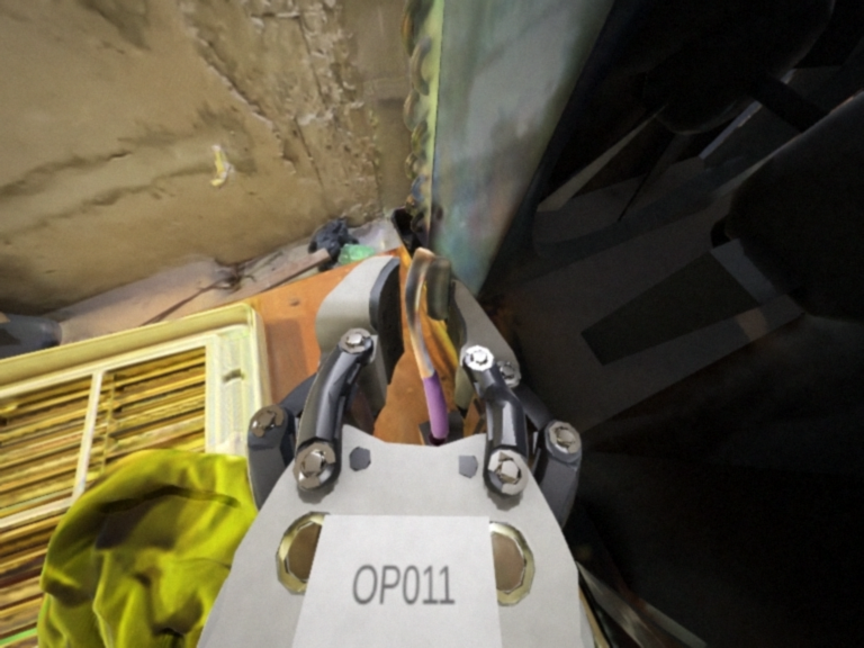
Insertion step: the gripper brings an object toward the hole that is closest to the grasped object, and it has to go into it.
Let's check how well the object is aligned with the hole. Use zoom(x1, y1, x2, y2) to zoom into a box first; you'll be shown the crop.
zoom(380, 370, 500, 490)
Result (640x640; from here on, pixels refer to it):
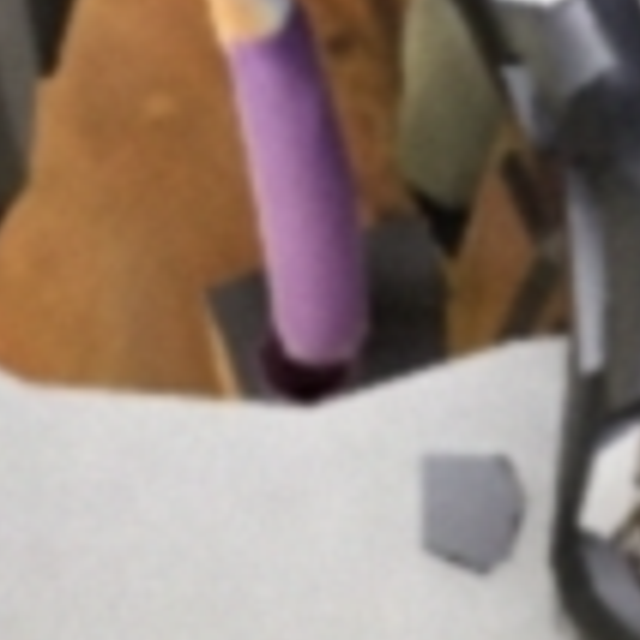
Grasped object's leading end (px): (322, 325)
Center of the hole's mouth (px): (307, 356)
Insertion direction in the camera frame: [0.08, 0.78, 0.62]
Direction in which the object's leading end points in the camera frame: [0.08, 0.79, 0.60]
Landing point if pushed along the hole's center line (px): (322, 327)
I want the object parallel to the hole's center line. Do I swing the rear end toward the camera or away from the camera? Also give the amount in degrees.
Toward, 1 degree
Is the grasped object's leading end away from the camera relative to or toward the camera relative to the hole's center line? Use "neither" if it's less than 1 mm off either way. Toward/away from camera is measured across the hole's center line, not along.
Away
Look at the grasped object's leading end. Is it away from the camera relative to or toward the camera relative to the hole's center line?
Away
